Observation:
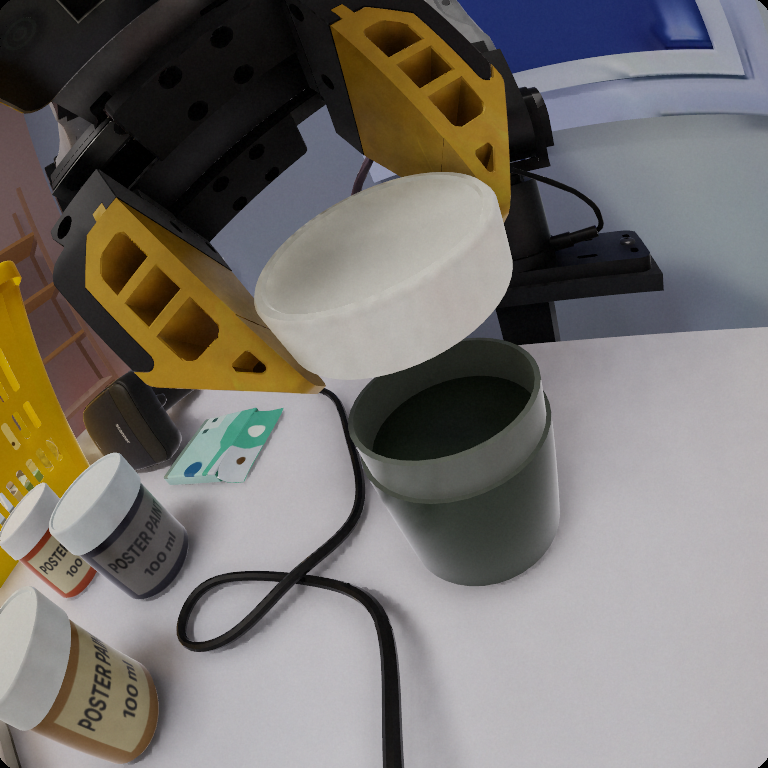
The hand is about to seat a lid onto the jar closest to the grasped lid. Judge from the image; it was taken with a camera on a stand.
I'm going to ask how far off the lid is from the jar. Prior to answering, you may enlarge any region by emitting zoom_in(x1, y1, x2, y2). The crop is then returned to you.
zoom_in(250, 170, 650, 570)
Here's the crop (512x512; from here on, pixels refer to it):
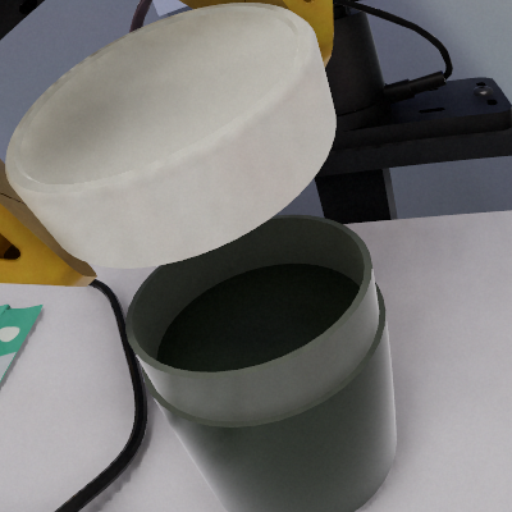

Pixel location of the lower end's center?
(181, 146)

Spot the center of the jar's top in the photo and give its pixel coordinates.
(243, 281)

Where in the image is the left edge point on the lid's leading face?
(49, 210)

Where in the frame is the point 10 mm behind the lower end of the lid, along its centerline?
(158, 101)

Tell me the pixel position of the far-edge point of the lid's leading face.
(156, 88)

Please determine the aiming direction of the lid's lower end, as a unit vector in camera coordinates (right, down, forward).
[0.39, 0.60, 0.70]

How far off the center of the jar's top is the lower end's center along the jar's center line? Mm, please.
26.6 mm

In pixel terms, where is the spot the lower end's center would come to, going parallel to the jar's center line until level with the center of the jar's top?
(229, 267)

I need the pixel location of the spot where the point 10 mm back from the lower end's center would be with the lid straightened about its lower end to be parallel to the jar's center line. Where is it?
(160, 94)

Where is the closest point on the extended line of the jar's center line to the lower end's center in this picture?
(194, 153)

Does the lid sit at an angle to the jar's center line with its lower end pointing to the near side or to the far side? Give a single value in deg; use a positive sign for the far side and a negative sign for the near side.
16

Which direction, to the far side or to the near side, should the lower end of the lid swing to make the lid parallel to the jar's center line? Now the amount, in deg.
16° to the near side

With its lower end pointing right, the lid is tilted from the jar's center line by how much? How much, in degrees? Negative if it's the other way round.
4

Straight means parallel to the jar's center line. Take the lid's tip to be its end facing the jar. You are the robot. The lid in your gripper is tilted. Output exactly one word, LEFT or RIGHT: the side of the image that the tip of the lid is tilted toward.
RIGHT

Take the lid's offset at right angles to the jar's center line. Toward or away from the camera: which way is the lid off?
Away from the camera

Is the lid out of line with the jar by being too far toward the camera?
No
